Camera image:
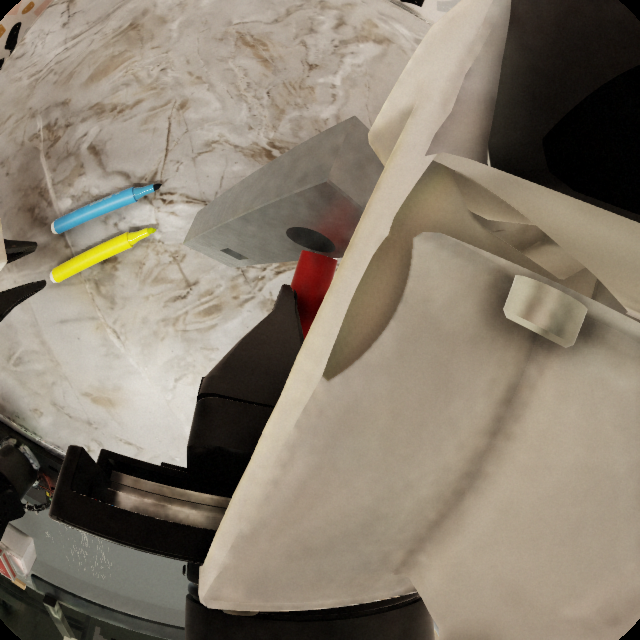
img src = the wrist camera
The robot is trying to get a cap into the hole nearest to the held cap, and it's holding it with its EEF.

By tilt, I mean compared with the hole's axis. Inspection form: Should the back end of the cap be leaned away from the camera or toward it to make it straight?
The back end should be leaned 15° toward the camera.

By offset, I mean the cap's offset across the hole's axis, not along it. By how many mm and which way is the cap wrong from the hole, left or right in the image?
5.7 mm right

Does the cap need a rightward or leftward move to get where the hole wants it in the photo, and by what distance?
Leftward, 5.7 mm

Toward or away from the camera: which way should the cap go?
Toward the camera

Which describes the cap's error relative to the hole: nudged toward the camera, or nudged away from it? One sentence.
It's nudged away from the camera.

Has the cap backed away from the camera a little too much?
Yes

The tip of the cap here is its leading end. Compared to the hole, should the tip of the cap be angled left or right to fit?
Right.
